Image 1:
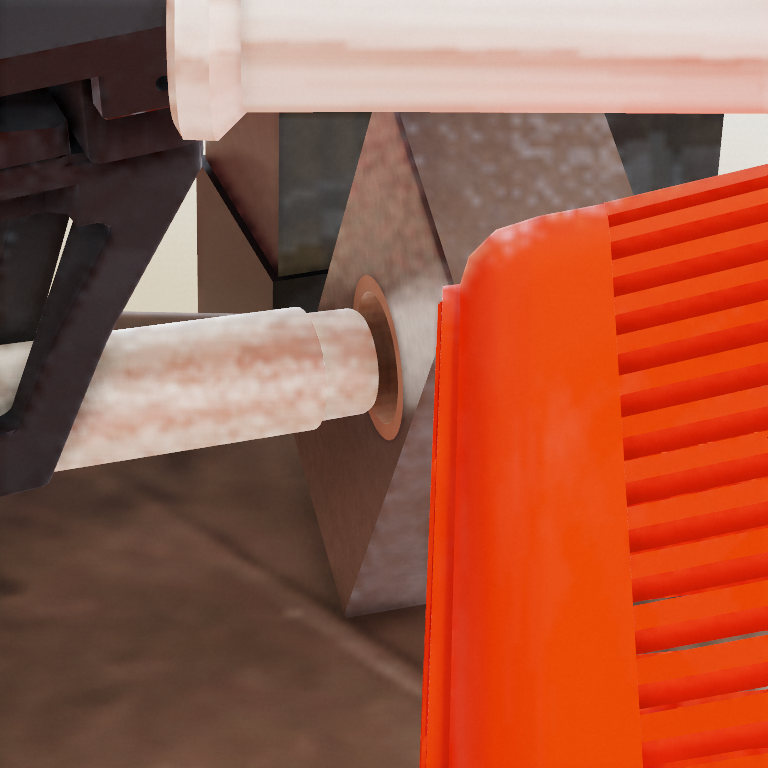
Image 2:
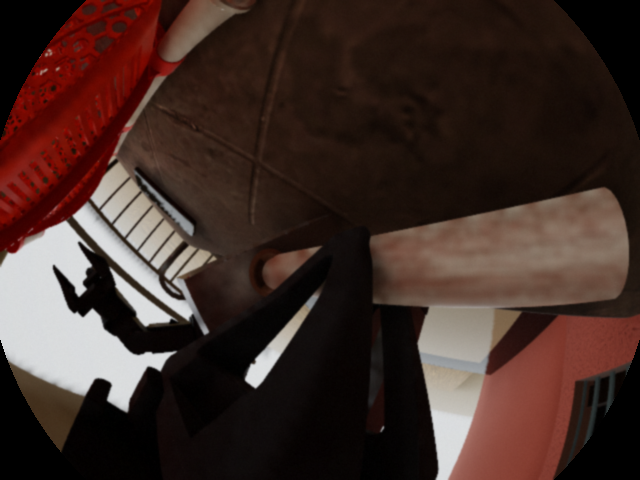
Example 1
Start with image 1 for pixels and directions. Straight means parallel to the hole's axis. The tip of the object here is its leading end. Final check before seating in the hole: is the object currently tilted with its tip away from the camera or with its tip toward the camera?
It is tilted with its tip 4.4° away from the camera.
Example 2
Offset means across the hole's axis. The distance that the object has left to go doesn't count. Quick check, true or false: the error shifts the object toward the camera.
False
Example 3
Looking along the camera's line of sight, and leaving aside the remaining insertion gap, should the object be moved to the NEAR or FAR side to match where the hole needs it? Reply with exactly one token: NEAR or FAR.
NEAR
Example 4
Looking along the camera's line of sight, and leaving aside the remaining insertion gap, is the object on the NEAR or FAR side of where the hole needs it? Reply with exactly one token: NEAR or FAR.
FAR
